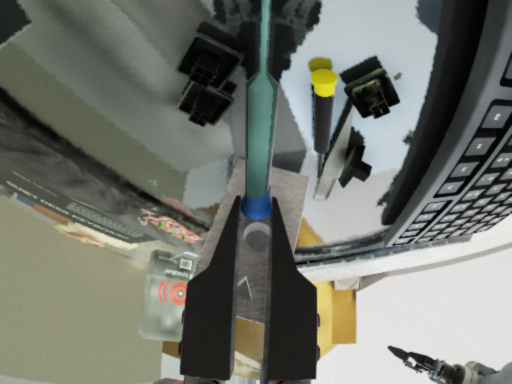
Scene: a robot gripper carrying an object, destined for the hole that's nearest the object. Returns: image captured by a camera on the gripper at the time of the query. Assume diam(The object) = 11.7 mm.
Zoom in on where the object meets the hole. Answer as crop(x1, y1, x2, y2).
crop(180, 110, 360, 290)
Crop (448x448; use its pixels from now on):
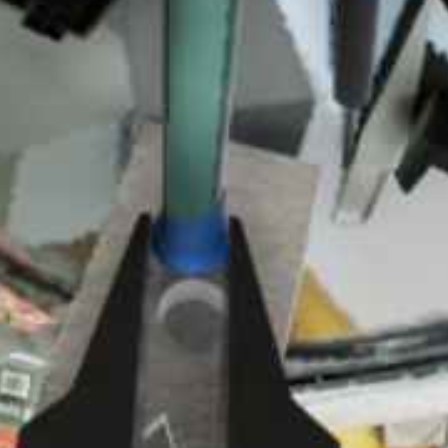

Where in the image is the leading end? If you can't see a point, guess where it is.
(190, 244)

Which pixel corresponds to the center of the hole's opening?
(194, 312)

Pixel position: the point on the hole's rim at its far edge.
(197, 278)

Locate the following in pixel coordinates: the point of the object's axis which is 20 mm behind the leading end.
(196, 142)

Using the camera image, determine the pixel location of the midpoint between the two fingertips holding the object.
(192, 213)

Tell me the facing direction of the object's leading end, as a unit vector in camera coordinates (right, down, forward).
[-0.03, 0.67, 0.74]

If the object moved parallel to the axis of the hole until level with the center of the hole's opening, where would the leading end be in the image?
(186, 288)

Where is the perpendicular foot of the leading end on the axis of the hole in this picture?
(199, 273)

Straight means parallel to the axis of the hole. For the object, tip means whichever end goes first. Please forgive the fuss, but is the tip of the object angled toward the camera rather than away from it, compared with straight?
Yes

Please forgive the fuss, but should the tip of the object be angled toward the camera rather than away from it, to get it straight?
No

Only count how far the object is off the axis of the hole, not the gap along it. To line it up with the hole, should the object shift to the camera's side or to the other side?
the camera's side

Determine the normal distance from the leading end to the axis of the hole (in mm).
5
